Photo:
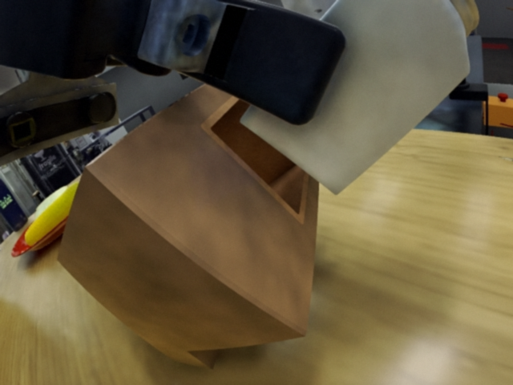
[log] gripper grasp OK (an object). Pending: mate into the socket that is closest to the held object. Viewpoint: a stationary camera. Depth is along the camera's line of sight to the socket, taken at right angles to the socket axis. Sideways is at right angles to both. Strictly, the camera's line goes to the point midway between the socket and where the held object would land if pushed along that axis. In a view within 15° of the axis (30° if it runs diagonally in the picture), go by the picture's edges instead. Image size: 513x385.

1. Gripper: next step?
Swing the object's back end 9° toward the bottom of the picture, pivoting on its leading end. Shift the object 2.5 mm toward the top of the picture. Then push it straight in.
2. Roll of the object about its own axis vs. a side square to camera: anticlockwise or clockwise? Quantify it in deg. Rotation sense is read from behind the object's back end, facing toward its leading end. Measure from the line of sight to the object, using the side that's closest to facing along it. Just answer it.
13° anticlockwise
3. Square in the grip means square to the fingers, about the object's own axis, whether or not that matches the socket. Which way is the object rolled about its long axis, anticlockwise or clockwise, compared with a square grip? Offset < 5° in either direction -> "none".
anticlockwise
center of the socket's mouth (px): (269, 145)
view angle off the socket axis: 65°
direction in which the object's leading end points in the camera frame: [-0.57, 0.59, 0.57]
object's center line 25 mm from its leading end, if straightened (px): (358, 87)
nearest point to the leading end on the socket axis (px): (289, 129)
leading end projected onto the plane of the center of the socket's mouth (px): (273, 151)
